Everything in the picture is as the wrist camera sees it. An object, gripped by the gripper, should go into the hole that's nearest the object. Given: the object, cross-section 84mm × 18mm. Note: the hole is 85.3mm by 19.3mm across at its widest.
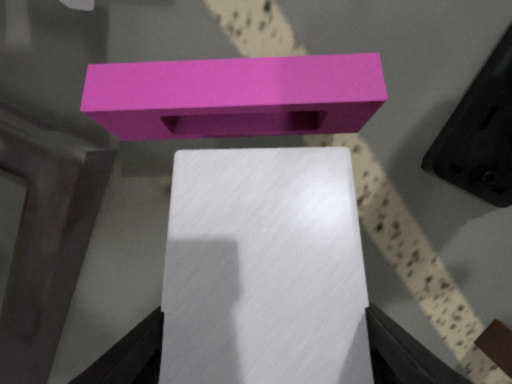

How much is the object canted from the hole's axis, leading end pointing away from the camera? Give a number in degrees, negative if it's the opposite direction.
1

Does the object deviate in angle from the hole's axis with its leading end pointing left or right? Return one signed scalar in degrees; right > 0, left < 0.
1

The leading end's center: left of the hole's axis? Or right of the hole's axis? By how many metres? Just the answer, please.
right, 0.008 m

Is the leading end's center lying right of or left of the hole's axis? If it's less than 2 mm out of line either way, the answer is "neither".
right

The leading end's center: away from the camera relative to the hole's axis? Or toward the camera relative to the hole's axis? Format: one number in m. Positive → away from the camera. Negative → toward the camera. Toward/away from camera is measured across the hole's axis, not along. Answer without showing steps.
-0.002
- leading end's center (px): (261, 153)
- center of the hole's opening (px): (244, 123)
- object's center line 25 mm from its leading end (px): (262, 202)
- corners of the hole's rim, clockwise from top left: (157, 116), (329, 110), (319, 129), (173, 134)
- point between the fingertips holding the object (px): (263, 312)
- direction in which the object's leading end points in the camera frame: [-0.01, -0.97, 0.24]
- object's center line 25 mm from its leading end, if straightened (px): (262, 202)
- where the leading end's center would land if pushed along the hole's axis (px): (260, 121)
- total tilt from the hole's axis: 1°
